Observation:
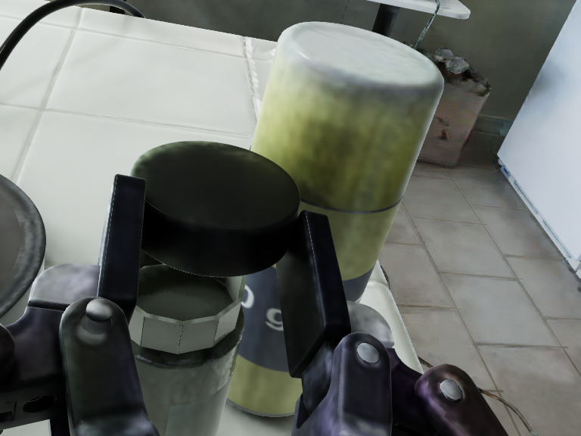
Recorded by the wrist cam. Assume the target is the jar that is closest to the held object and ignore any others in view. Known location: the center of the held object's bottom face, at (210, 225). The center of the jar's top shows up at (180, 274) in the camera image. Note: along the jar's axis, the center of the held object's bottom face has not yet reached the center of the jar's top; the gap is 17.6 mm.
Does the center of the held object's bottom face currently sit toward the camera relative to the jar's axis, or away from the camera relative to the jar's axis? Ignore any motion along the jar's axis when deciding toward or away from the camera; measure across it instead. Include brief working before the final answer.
Bottom at (210, 225), jar at (180, 274)
Gap along the axis ≈ 17.6 mm
Pushed straight on, it lands at (200, 274)
Its miss has a component of 3.8 px away from the camera
Scale that way ≈ 2.34 px/mm
Offset = 3.8 / 2.34 = 1.6 mm
Final answer: away
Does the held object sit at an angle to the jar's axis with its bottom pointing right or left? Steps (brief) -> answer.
Bottom at (210, 225)
10 mm back along its center line: (214, 194)
If it were straight, that would be at (216, 195)
The difference has a component of 1.2 px left
At about 3.86 px/mm, that's 1.2 / 3.86 = 0.3 mm
Its upper end leans asin(0.3 / 10) = 2° that way, so its bottom points right
Final answer: right
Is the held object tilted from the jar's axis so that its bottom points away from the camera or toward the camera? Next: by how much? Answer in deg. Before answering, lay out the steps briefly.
If it were straight, the held object would be seen about 53° from end-on
It's seen about 55° from end-on
Its upper end leans 55 - 53 = 2° away from the camera, so its bottom points toward the camera
Final answer: 2 degrees toward
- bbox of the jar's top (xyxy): [110, 232, 245, 323]
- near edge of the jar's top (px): (170, 324)
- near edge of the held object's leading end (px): (201, 278)
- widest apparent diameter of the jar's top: 136 px
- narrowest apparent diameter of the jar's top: 91 px
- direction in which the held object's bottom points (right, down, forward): [-0.20, 0.81, 0.55]
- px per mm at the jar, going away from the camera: 2.4
